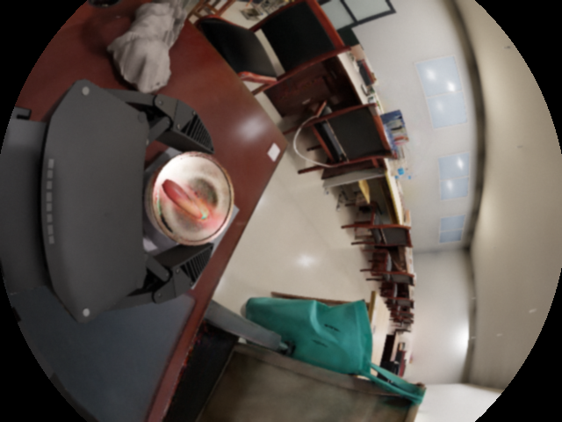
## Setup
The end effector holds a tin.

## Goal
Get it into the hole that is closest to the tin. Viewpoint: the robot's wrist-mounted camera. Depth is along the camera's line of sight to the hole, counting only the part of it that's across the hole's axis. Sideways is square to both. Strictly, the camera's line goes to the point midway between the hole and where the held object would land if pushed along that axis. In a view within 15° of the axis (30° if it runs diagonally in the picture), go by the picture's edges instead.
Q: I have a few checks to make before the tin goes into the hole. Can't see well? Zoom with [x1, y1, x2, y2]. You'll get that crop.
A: [90, 80, 280, 270]
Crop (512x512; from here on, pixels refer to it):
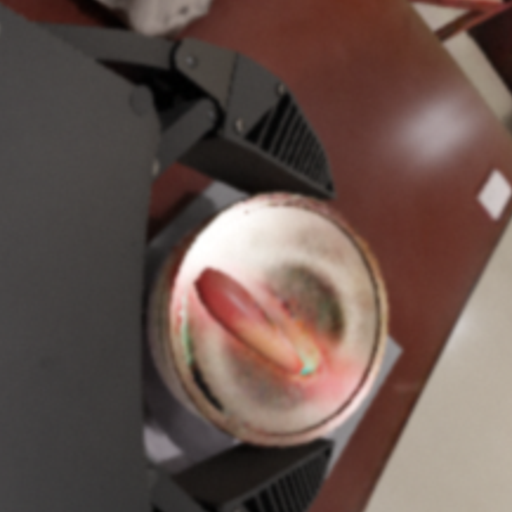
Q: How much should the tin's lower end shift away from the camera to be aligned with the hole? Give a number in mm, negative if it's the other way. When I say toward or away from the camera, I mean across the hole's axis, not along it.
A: -5.5
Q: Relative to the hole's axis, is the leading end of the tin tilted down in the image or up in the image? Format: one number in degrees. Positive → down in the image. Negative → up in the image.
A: -10.3
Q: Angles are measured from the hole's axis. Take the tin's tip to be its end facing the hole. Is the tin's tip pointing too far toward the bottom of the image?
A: No
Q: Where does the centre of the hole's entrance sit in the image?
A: (241, 363)
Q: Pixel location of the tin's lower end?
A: (249, 319)
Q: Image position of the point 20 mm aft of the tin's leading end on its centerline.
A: (272, 319)
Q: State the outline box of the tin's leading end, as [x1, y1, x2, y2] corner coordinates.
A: [146, 211, 337, 428]
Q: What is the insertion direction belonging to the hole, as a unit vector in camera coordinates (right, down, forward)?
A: [-0.77, 0.13, 0.63]
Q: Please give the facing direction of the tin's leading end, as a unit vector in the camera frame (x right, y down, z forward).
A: [-0.79, -0.05, 0.62]
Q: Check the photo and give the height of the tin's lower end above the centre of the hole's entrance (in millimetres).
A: 8.9
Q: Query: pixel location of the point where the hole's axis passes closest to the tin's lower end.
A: (250, 361)
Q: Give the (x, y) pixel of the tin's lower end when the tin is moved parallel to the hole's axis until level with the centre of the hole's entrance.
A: (240, 323)
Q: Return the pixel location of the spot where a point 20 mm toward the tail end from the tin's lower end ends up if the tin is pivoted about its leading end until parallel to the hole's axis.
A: (271, 308)
